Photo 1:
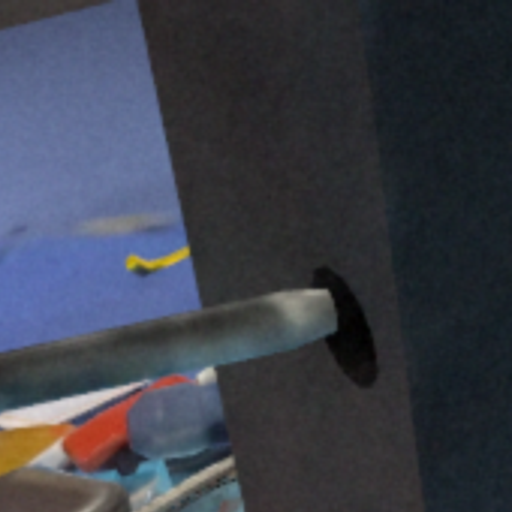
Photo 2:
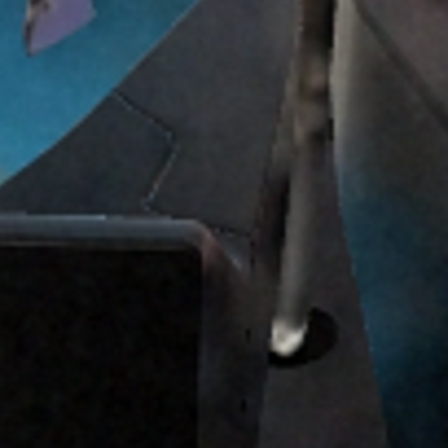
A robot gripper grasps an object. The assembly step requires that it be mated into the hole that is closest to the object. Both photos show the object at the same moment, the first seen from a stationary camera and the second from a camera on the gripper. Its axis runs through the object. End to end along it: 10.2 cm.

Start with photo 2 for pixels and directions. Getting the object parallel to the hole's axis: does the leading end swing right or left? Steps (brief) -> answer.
Leading end at [283, 342]
30 mm back along its center line: [305, 107]
If it were straight, that would be at [241, 95]
The difference has a component of 60.4 px right
At about 10.84 px/mm, that's 60.4 / 10.84 = 5.6 mm
Its tail end leans asin(5.6 / 30) = 11° that way, so its leading end points left
Answer: Right
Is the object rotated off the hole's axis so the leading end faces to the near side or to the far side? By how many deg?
6° to the far side
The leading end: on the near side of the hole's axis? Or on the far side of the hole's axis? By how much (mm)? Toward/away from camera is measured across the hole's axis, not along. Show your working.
Photo 2: leading end at [283, 342], hole at [291, 336]
Photo 1: leading end at [331, 309], hole at [344, 328]
Let g be the gap along the axis, d the offset away from photo 2's camera, and s the offset to the right in photo 2
s ≈ -0.9 mm
In photo 2 it looks -0.6 mm out along the axis: 0.78 g + 0.63 d = -0.6
In photo 1 it looks -1.7 mm across the axis (down is positive): 0.95 d - 0.3 s = -1.7
Solving: g = 0.9 mm, d = -2.1 mm
Answer: 2.1 mm to the near side
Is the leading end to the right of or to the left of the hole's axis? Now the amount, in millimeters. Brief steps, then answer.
Leading end at [283, 342], hole at [291, 336]
Gap along the axis ≈ 1.0 mm
Pushed straight in, it lands at [284, 349]
Its miss has a component of 8.8 px left
Scale that way ≈ 9.44 px/mm
Offset = 8.8 / 9.44 = 0.9 mm
Answer: 0.9 mm left
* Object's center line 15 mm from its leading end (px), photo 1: [146, 355]
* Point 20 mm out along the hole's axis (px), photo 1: [118, 425]
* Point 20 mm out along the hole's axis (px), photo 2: [266, 180]
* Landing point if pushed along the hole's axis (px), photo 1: [342, 305]
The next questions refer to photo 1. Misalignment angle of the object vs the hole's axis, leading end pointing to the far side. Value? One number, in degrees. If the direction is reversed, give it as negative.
-9
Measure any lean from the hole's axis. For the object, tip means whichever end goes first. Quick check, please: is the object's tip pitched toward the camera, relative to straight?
Yes
